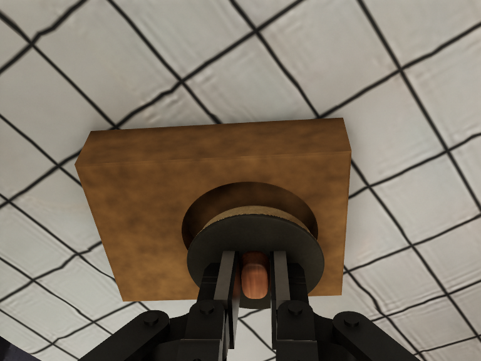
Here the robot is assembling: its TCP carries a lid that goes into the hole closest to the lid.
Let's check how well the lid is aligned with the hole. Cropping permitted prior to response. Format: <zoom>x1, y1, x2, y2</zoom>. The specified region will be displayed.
<zoom>170, 121, 410, 361</zoom>
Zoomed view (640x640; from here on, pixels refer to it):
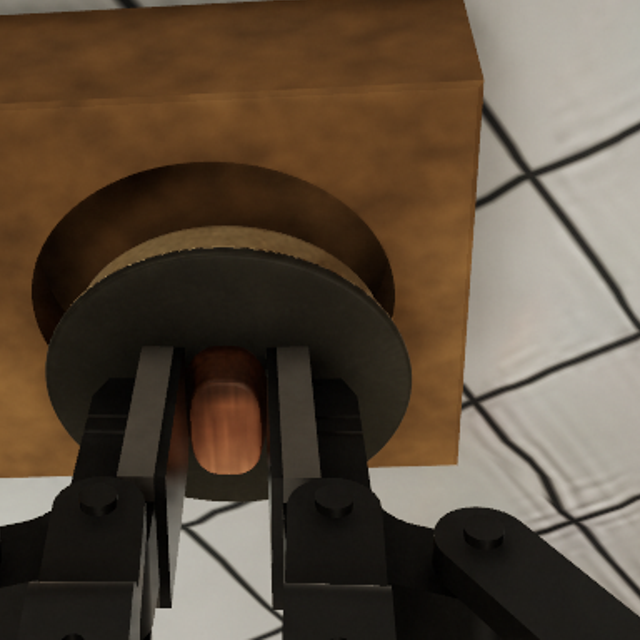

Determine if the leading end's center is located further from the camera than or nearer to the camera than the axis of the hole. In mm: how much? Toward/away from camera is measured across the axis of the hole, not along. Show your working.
Leading end at (228, 339), hole at (212, 304)
Gap along the axis ≈ 3.1 mm
Pushed straight in, it lands at (229, 326)
Its miss has a component of 21.7 px further from the camera
Scale that way ≈ 4.18 px/mm
Offset = 21.7 / 4.18 = 5.2 mm
Answer: 5.2 mm further

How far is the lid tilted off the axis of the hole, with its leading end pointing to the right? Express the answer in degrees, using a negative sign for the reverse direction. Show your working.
Leading end at (228, 339)
20 mm back along its center line: (226, 431)
If it were straight, that would be at (228, 431)
The difference has a component of 2.4 px to the left
At about 6.31 px/mm, that's 2.4 / 6.31 = 0.4 mm
Its back end leans asin(0.4 / 20) = 1° that way, so its leading end points to the right
Answer: +1

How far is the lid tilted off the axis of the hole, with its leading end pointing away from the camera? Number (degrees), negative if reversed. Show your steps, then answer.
Leading end at (228, 339)
20 mm back along its center line: (226, 431)
If it were straight, that would be at (228, 431)
The difference has a component of 0.4 px further from the camera
At about 4.17 px/mm, that's 0.4 / 4.17 = 0.1 mm
Its back end leans asin(0.1 / 20) = 0° that way
Answer: 0
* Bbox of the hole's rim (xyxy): [32, 161, 394, 424]
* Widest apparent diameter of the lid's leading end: 311 px
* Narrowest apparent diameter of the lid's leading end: 218 px
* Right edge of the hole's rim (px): (394, 307)
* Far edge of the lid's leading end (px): (227, 440)
